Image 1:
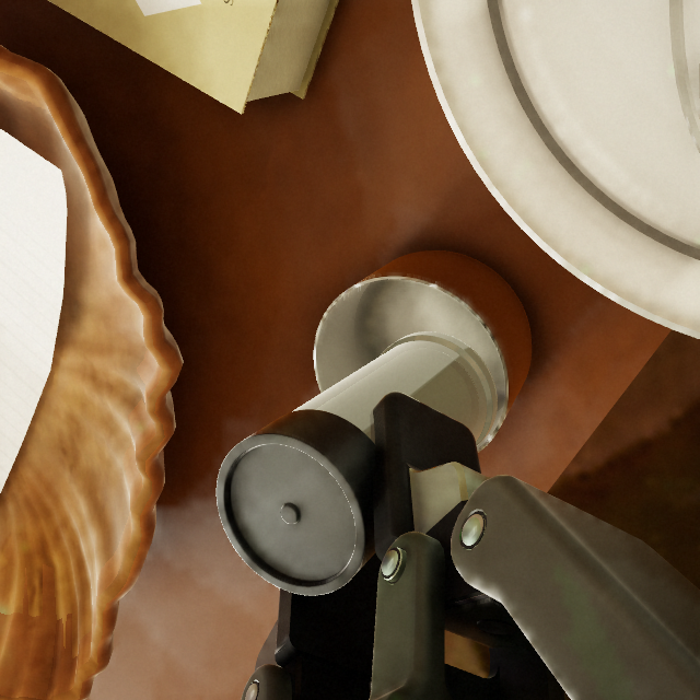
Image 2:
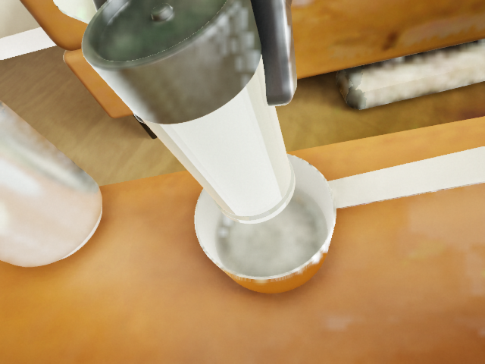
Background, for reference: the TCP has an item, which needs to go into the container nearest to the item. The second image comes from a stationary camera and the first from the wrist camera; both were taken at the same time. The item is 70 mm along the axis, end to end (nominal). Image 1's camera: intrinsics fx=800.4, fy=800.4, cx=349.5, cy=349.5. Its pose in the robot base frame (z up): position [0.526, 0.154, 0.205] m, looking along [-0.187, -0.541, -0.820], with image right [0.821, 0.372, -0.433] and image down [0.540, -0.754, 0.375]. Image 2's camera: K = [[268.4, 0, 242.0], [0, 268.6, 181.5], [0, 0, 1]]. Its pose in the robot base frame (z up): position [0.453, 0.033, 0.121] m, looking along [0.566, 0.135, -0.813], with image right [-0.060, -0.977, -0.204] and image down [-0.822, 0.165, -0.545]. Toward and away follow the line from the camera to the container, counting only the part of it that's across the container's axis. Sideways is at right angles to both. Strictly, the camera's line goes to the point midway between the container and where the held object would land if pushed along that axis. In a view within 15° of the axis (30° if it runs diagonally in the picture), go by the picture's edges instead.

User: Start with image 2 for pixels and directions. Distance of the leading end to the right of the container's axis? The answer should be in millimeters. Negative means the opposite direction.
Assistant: -1
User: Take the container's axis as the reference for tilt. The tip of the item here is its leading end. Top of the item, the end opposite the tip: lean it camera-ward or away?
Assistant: Away
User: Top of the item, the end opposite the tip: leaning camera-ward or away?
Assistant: Camera-ward
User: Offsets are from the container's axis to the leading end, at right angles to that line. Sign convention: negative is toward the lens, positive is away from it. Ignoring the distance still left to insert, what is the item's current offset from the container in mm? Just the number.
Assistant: 9
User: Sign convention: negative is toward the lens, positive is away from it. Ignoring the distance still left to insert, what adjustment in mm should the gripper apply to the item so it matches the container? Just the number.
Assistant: -9
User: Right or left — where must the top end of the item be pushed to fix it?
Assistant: It must be pushed to the right.
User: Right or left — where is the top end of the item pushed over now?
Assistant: It is pushed over to the left.
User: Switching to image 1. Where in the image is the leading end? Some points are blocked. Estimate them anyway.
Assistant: (435, 394)
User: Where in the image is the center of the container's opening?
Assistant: (405, 376)
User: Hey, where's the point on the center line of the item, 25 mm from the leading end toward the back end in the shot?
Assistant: (393, 428)
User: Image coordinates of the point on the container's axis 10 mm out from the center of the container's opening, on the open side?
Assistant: (390, 392)
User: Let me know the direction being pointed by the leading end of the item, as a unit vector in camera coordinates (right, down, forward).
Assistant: [0.47, -0.27, 0.84]
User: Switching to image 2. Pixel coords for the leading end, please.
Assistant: (253, 184)
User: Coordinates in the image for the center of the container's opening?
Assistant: (261, 206)
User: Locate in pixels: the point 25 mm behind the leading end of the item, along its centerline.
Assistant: (234, 148)
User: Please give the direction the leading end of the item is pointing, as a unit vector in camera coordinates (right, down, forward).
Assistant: [0.27, 0.46, 0.84]
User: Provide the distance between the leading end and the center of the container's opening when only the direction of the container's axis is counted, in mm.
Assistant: 3
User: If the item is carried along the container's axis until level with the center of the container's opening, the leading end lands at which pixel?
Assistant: (254, 187)
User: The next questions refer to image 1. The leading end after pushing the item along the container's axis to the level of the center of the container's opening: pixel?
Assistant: (438, 389)
